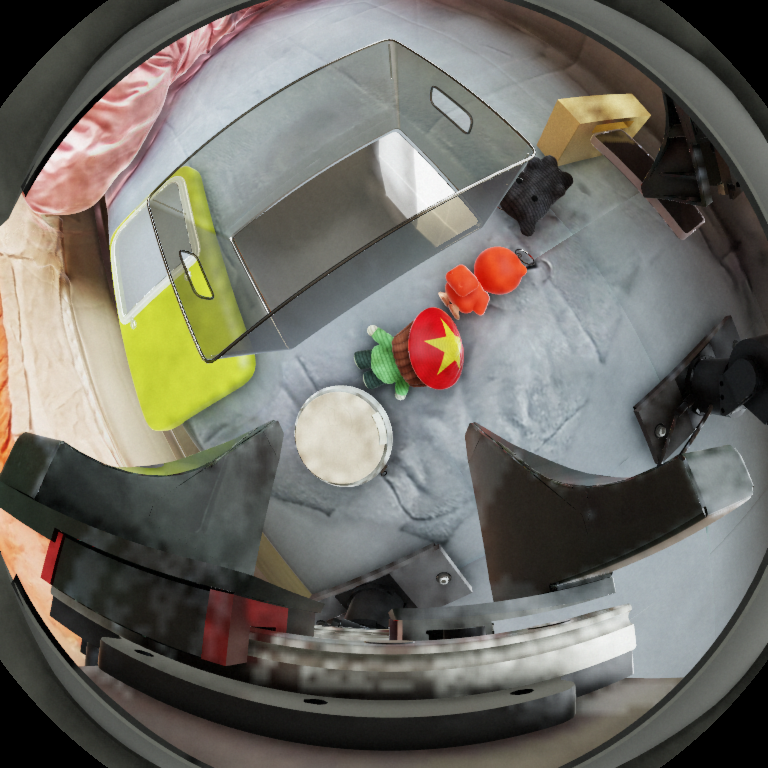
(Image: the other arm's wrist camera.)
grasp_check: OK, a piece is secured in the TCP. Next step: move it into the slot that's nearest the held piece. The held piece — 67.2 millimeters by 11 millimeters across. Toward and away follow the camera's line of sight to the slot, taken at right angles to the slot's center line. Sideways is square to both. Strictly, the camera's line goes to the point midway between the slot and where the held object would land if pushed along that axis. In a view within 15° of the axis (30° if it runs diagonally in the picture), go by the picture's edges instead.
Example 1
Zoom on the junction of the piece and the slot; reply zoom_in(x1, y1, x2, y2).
zoom_in(550, 100, 750, 300)
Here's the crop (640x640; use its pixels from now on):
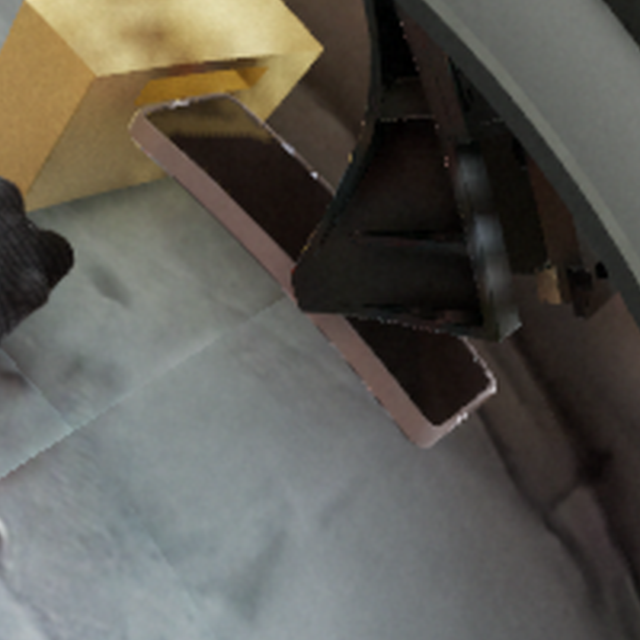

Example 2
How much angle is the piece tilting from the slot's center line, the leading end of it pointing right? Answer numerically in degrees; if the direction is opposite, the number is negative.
-11

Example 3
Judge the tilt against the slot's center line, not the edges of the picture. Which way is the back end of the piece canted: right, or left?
It's canted right.

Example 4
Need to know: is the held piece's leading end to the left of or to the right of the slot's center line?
Left

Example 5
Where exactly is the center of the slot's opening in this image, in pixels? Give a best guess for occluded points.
[204, 84]

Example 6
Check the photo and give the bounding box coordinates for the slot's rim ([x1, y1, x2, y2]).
[131, 65, 270, 106]

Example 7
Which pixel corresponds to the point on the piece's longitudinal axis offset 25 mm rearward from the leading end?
[228, 155]

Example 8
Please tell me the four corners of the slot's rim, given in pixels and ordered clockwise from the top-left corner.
[148, 80], [270, 65], [253, 88], [131, 106]

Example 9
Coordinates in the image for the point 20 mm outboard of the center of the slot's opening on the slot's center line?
[239, 127]

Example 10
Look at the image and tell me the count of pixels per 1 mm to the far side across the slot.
1.0

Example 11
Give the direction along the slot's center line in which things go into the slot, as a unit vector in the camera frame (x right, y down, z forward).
[-0.43, -0.90, 0.03]

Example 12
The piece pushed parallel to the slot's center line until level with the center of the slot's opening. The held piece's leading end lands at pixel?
[167, 98]
